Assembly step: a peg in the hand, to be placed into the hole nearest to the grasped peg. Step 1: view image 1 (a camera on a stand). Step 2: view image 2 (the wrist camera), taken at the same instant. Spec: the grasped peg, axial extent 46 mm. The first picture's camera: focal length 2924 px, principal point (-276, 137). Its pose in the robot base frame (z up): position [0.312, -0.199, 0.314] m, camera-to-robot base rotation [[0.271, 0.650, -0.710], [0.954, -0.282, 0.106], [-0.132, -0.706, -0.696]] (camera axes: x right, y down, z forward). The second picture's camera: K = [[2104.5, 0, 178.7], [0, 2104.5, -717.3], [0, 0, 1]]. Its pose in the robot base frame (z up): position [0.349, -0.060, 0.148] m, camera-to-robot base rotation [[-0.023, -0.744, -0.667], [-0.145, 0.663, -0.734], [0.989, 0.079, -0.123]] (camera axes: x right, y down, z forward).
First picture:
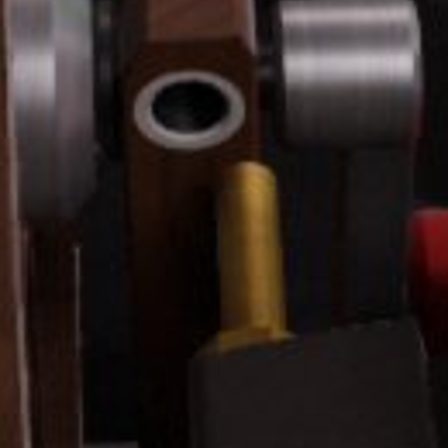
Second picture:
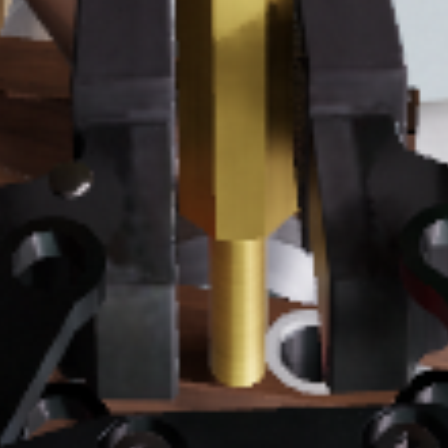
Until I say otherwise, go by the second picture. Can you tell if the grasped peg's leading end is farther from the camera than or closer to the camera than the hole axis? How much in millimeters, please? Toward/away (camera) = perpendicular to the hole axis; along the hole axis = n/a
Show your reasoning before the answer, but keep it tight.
The second picture: leading end at (238, 370), hole at (314, 351)
The first picture: leading end at (244, 174), hole at (189, 109)
Let g be the gap along the axis, d the offset away from the second picture's camera, and s the offset to the right in the second picture
s ≈ -6.7 mm
In the second picture it looks -1.9 mm out along the axis: 0.67 g + 0.74 d + 0.02 s = -1.9
In the first picture it looks 4.3 mm across the axis (right is positive): -1.0 d - 0.07 s = 4.3
Solving: g = 1.6 mm, d = -3.8 mm
=> closer, 3.8 mm

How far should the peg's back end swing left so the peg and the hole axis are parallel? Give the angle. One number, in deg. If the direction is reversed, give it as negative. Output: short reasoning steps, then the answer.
Leading end at (238, 370)
30 mm back along its center line: (237, 102)
If it were straight, that would be at (242, 102)
The difference has a component of 5.4 px left
At about 12.02 px/mm, that's 5.4 / 12.02 = 0.4 mm
Its back end leans asin(0.4 / 30) = 1° that way, so its leading end points right
=> -1
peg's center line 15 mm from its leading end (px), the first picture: (253, 315)
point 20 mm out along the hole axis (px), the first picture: (196, 296)
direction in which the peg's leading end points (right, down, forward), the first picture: [0.08, -0.74, 0.67]
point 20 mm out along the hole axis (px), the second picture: (319, 179)
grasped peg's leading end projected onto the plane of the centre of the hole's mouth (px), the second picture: (238, 383)
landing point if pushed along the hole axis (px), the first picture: (244, 161)

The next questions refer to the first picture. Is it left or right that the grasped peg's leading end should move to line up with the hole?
left

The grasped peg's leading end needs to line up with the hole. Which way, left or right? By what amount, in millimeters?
left, 4.3 mm
